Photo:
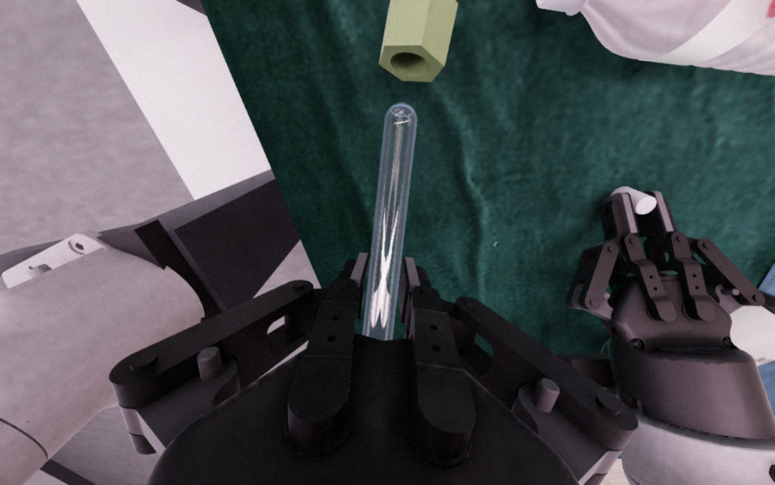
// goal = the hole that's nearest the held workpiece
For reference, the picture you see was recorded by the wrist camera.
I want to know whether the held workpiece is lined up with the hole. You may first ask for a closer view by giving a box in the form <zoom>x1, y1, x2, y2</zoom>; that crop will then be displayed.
<zoom>300, 0, 520, 220</zoom>
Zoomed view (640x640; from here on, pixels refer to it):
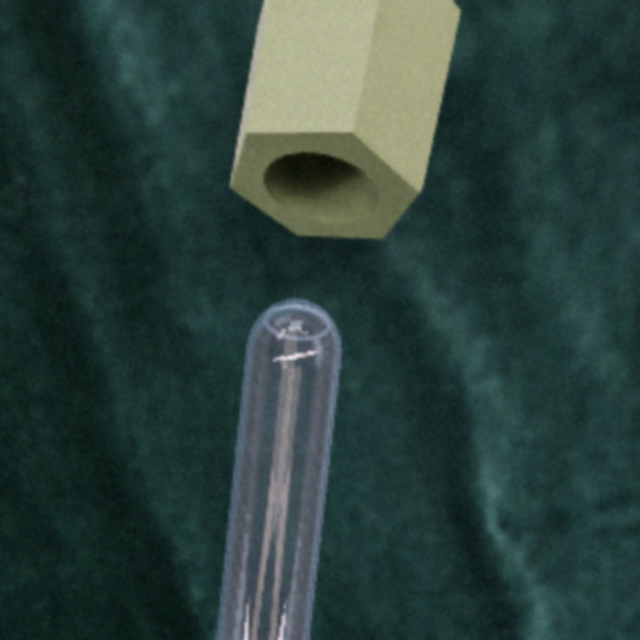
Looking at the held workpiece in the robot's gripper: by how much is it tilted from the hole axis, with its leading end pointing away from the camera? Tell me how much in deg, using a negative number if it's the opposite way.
+6
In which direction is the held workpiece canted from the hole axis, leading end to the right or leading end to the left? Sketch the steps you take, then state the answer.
Leading end at [299, 305]
50 mm back along its center line: [271, 558]
If it were straight, that would be at [249, 557]
The difference has a component of 21.3 px to the right
At about 4.83 px/mm, that's 21.3 / 4.83 = 4.4 mm
Its tail end leans asin(4.4 / 50) = 5° that way, so its leading end points to the left
So: left
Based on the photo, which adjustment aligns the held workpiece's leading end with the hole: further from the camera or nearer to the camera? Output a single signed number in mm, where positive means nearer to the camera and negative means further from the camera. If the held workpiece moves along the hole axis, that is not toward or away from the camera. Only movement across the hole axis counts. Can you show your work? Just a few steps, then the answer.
Leading end at [299, 305], hole at [321, 190]
Gap along the axis ≈ 21.8 mm
Pushed straight in, it lands at [322, 186]
Its miss has a component of 5.0 px nearer to the camera
Scale that way ≈ 2.94 px/mm
Offset = 5.0 / 2.94 = 1.7 mm
So: -1.7
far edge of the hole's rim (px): [315, 221]
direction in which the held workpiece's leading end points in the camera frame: [0.11, -0.99, -0.06]
